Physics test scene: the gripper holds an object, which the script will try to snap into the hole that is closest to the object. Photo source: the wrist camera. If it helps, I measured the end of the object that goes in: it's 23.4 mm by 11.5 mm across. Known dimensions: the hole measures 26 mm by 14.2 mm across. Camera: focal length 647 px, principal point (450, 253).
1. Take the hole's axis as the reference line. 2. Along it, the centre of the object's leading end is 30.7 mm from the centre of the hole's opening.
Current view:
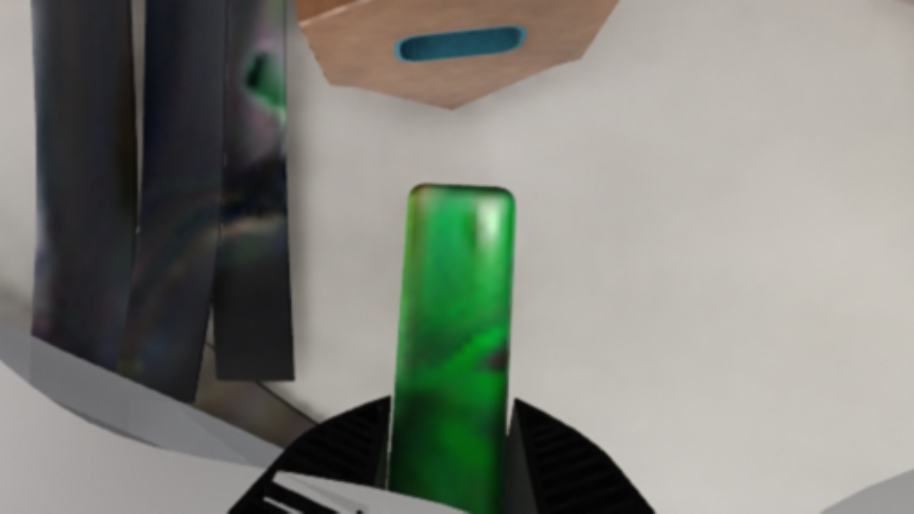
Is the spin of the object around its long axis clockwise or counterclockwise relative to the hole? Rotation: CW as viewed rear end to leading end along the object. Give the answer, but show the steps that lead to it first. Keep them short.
Across its leading end, its midline runs from (414, 184) to (513, 189)
Matched to the hole, that would run from (413, 183) to (512, 191)
So it's rolled about 6° counterclockwise
So: Counterclockwise

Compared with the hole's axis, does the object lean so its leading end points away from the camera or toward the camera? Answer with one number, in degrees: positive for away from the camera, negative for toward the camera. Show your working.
If it were straight, the object would be seen about 82° from end-on
It's seen about 76° from end-on
Its rear end leans 82 - 76 = 6° toward the camera, so its leading end points away from the camera
So: 6

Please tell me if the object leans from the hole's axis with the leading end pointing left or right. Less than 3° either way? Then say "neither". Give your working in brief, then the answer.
Leading end at (463, 187)
50 mm back along its center line: (445, 428)
If it were straight, that would be at (491, 423)
The difference has a component of 45.0 px left
At about 4.87 px/mm, that's 45.0 / 4.87 = 9.2 mm
Its rear end leans asin(9.2 / 50) = 11° that way, so its leading end points right
So: Right

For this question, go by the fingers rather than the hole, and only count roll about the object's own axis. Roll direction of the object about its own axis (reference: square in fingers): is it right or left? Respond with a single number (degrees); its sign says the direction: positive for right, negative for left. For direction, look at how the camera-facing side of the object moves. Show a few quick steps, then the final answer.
Across its leading end, its midline runs from (414, 184) to (513, 189)
Square in the fingers, that would run from (413, 183) to (512, 191)
So it's rolled about 7° left
So: -7

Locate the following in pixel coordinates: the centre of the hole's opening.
(460, 44)

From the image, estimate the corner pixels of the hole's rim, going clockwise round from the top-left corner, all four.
(398, 38), (525, 25), (515, 50), (401, 62)

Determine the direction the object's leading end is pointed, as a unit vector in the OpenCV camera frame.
[0.07, -0.99, 0.14]

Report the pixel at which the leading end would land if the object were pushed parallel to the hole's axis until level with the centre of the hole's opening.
(446, 46)

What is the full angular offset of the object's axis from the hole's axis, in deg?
12°

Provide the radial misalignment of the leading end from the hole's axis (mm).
3.1 mm
